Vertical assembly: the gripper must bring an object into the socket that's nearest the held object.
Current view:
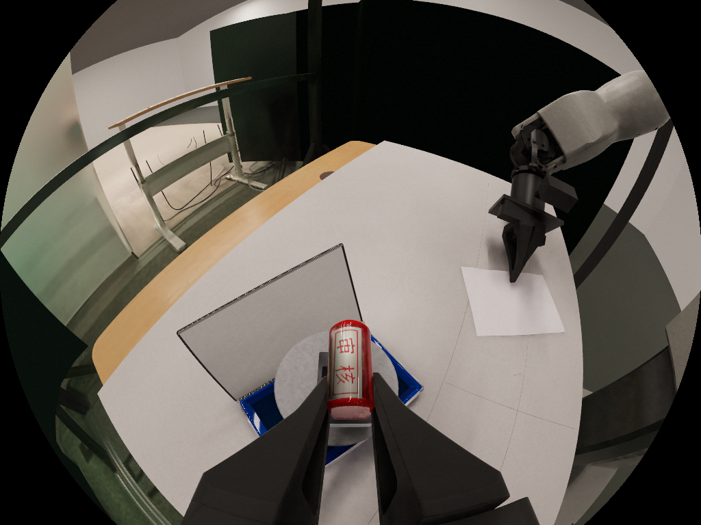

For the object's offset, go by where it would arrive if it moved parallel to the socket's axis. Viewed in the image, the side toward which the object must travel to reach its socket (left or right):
Left
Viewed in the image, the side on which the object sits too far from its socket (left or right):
Right
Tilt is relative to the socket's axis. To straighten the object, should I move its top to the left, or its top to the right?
Top to the right
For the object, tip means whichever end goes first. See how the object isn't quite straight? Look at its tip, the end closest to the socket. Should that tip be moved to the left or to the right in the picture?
Left
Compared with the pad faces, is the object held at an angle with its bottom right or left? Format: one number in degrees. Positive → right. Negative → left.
-0.3
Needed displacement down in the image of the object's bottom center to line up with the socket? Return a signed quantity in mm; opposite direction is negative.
-5.9
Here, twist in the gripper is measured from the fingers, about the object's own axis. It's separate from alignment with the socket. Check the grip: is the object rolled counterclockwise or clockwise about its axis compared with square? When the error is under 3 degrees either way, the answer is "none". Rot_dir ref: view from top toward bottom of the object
none
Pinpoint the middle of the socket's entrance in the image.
(336, 384)
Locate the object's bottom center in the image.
(349, 391)
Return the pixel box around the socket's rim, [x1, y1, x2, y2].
[314, 351, 355, 419]
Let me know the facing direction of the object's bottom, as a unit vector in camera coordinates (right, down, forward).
[-0.01, 0.71, 0.71]
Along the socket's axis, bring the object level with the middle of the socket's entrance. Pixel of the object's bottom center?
(349, 393)
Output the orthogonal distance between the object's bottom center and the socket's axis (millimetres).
10.4 mm
